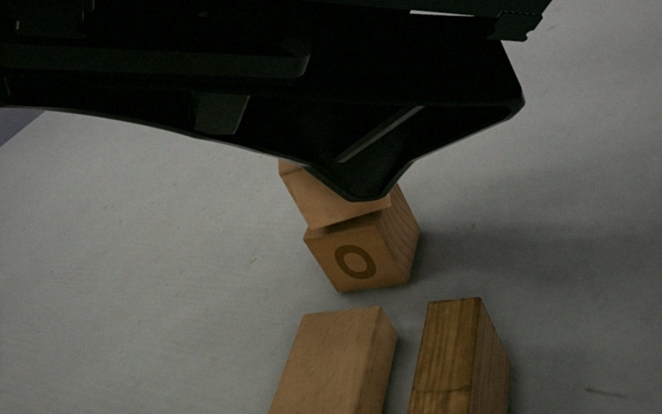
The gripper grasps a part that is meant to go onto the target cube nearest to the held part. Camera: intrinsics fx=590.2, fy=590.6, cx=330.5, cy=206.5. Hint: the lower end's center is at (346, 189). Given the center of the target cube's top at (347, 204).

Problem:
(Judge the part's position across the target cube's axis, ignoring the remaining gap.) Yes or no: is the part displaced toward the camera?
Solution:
No
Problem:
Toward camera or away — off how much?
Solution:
1 mm away from the camera.
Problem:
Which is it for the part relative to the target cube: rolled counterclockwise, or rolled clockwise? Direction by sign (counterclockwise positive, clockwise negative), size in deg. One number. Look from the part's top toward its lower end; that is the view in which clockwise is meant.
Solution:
17.7
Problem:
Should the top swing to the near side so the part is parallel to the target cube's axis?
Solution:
no
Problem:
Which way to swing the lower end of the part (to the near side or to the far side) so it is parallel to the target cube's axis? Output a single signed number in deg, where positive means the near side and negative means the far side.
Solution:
13.0
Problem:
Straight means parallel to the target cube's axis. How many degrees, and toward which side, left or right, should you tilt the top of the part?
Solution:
3.2 degrees, left
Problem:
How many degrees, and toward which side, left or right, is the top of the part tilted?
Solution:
3.2 degrees, right
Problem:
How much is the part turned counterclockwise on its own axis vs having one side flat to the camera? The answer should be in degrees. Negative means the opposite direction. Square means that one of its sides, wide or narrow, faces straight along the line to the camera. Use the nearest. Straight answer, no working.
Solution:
-11.1
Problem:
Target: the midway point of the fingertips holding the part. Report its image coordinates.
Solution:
(342, 146)
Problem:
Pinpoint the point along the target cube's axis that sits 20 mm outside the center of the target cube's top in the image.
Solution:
(323, 162)
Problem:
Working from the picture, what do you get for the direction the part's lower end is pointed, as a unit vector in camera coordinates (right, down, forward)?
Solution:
[0.32, 0.63, 0.70]
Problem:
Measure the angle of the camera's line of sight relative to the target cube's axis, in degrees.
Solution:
57.7
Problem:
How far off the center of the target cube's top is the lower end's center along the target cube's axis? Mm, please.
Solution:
5 mm
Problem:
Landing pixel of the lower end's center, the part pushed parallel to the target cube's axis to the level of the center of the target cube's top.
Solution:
(352, 200)
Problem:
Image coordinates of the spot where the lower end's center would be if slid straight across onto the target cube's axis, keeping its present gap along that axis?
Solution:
(341, 194)
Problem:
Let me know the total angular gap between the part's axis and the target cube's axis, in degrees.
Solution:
13.4
